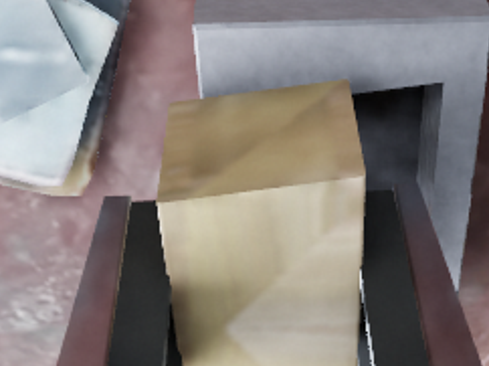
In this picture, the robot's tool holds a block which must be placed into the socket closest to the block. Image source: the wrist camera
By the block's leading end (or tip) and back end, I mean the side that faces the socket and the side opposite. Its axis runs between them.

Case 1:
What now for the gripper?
Move the block 15.6 mm to the right and 3.6 mm away from the viewer. Then slide it straight in.
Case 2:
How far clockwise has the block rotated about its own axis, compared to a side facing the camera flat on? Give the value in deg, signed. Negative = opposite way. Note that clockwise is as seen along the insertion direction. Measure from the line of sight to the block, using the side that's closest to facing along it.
-1.0
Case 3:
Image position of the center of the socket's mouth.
(348, 214)
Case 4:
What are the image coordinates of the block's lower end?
(264, 210)
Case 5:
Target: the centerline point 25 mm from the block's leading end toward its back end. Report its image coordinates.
(267, 303)
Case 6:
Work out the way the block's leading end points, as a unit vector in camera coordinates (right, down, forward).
[-0.07, -0.63, 0.78]
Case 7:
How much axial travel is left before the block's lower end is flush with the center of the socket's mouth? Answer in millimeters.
1.4 mm
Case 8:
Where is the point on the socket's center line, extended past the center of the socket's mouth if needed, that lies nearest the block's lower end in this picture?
(349, 218)
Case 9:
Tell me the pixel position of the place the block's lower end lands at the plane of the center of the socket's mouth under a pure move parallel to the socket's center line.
(264, 205)
